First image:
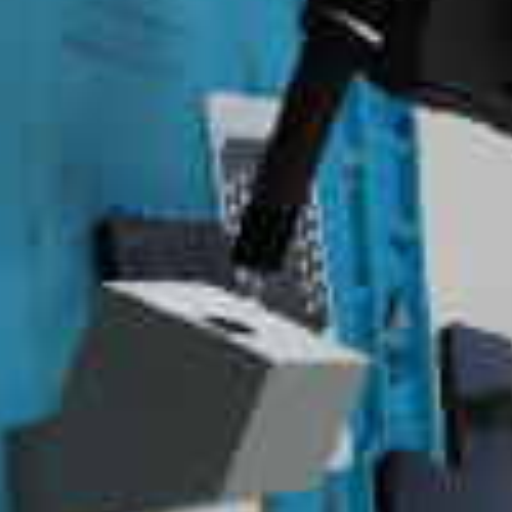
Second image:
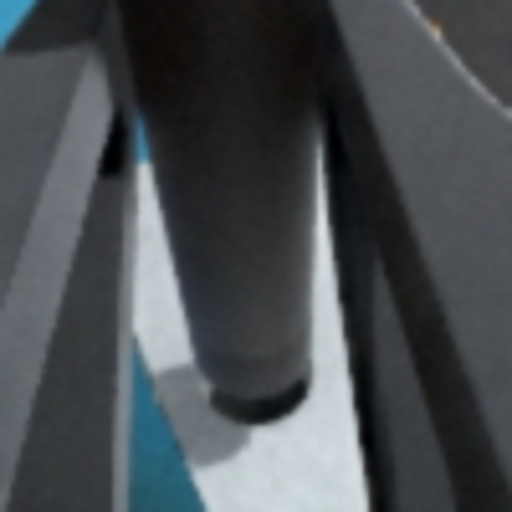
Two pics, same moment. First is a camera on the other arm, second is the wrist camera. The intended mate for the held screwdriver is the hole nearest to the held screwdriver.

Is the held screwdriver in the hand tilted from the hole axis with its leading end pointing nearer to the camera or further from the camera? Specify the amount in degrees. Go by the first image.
5° nearer
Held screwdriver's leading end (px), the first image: (254, 268)
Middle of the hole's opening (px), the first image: (229, 325)
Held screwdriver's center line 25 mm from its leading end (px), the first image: (280, 191)
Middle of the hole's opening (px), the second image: (255, 371)
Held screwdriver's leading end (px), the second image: (252, 347)
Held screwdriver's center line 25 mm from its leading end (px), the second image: (245, 280)
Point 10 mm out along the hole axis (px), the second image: (253, 357)
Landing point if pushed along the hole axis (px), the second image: (255, 374)
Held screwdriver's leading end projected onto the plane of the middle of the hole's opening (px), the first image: (230, 325)
